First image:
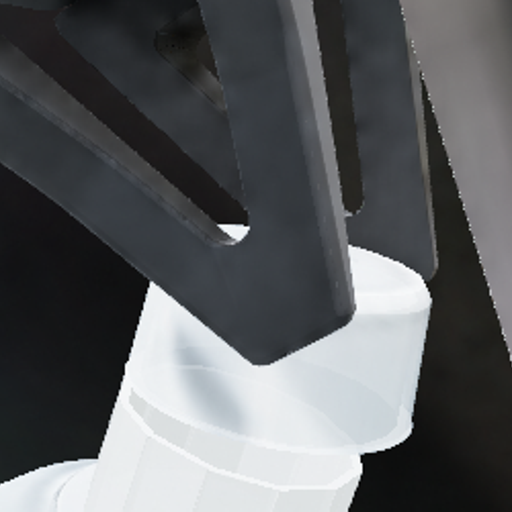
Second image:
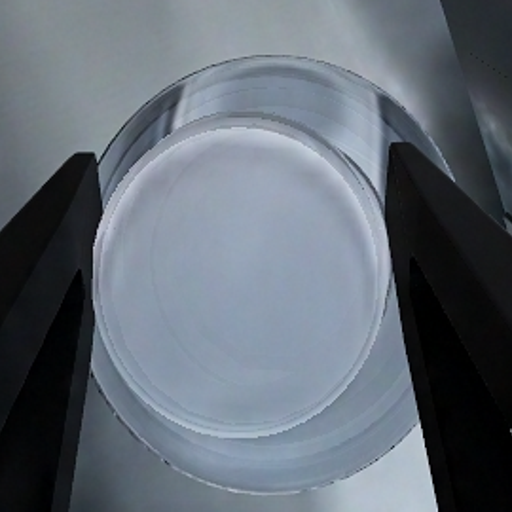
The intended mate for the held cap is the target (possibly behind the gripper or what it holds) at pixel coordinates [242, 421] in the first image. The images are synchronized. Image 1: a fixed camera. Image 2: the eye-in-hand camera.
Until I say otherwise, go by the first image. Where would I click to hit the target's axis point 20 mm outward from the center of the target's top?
(286, 293)
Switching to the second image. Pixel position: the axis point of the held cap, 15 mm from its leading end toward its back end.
(246, 264)
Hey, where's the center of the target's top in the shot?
(277, 252)
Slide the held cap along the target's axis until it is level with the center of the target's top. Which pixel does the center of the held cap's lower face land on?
(243, 248)
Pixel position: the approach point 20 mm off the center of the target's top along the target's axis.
(284, 253)
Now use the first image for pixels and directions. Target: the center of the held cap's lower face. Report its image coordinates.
(269, 391)
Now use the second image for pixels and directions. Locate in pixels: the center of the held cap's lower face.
(243, 248)
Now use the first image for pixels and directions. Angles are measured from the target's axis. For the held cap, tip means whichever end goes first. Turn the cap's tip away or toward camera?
away
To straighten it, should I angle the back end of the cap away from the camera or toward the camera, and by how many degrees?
Toward the camera, 2 degrees
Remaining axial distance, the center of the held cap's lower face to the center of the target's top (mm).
4 mm
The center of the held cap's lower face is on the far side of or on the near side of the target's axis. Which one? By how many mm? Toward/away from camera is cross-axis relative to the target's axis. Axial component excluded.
Far side, 5 mm
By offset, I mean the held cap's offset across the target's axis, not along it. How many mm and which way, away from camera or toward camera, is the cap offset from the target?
5 mm away from the camera.
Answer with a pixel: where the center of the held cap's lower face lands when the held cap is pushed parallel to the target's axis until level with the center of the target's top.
(261, 414)
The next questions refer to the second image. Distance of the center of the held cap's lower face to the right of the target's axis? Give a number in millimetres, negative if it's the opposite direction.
-6
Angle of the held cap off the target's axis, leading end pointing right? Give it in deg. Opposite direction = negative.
-1
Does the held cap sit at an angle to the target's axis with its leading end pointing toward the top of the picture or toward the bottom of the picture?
Up
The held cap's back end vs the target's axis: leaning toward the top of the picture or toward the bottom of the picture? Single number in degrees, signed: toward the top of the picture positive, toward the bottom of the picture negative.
-8
